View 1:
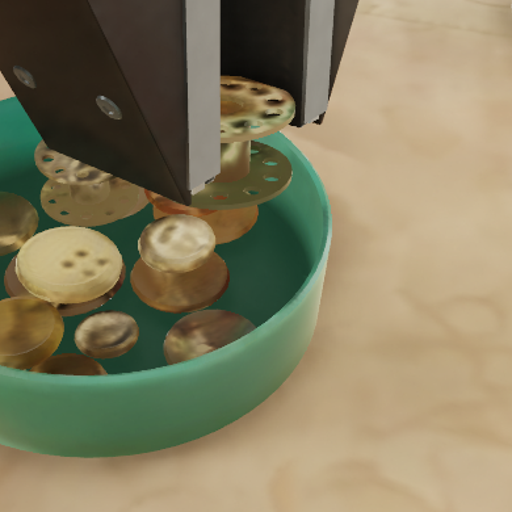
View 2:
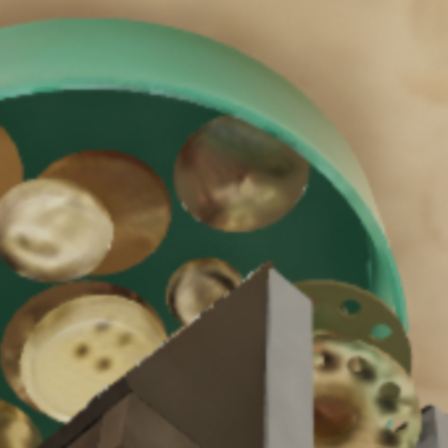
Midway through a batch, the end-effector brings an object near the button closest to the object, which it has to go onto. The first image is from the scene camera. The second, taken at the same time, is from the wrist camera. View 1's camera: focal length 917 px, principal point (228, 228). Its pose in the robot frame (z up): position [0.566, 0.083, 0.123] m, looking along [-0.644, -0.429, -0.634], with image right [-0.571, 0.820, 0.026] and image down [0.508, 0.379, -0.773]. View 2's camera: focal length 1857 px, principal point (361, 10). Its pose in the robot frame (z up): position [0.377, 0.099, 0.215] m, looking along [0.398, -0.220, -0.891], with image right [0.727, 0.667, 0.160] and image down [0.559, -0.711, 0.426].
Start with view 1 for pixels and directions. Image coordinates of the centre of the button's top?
(214, 342)
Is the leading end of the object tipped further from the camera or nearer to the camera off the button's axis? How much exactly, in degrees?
Nearer, 7°
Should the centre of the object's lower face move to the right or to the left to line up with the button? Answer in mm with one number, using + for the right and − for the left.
-0.4
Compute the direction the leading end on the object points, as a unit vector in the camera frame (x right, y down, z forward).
[0.00, 0.85, 0.53]
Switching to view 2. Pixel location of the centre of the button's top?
(242, 177)
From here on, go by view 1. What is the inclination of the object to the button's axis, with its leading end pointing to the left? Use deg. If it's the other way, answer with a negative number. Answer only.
-1
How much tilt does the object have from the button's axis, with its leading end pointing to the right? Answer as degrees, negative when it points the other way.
1
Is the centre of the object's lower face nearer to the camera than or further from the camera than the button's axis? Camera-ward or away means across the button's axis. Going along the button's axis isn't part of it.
Nearer
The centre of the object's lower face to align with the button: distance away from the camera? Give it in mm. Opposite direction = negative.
4.7
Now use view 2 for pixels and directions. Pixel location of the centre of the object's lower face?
(321, 356)
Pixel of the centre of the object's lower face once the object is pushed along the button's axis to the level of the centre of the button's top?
(278, 176)
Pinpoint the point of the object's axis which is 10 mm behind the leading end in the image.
(322, 412)
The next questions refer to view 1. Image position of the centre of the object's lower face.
(221, 173)
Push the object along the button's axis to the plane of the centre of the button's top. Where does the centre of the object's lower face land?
(216, 362)
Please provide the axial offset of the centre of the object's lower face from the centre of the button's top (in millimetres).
39.9 mm
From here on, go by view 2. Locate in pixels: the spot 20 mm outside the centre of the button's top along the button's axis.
(259, 260)
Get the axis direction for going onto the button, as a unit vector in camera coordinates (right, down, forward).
[-0.16, -0.43, 0.89]
